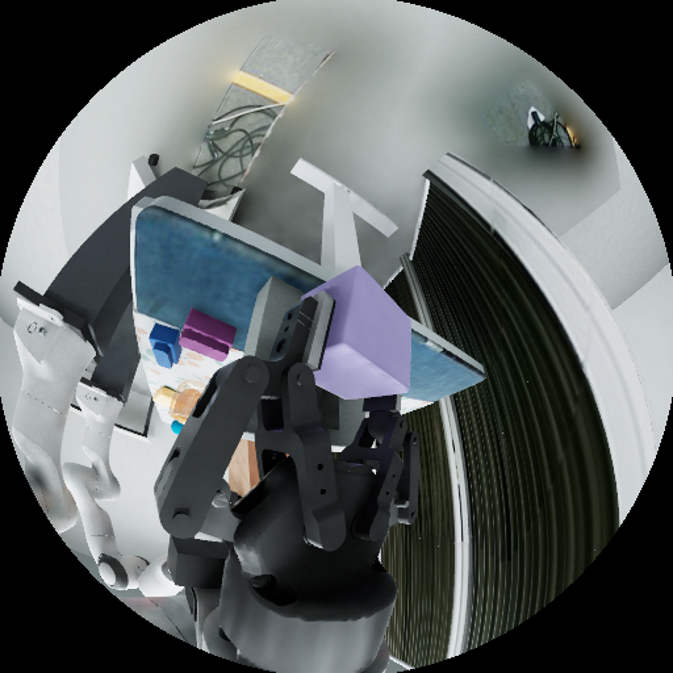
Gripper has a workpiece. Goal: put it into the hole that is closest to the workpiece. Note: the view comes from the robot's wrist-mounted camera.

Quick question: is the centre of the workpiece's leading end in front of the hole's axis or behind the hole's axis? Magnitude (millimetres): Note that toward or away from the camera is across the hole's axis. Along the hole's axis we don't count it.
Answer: in front, 5.0 mm
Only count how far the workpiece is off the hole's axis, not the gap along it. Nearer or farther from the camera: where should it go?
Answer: farther
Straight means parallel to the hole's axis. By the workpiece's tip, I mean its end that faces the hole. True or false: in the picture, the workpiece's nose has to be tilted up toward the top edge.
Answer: False
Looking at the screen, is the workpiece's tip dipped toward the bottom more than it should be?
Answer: No
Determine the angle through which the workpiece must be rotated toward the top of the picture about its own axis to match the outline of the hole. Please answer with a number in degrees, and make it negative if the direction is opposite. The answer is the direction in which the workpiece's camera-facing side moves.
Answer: -6
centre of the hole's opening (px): (309, 392)
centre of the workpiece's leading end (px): (323, 350)
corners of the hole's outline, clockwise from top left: (278, 351), (338, 373), (339, 430), (271, 417)
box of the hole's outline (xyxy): [271, 351, 339, 430]
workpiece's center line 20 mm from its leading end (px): (348, 342)
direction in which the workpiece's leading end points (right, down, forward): [-0.72, 0.25, 0.65]
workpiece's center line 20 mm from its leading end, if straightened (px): (345, 335)
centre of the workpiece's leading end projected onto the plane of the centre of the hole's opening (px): (291, 370)
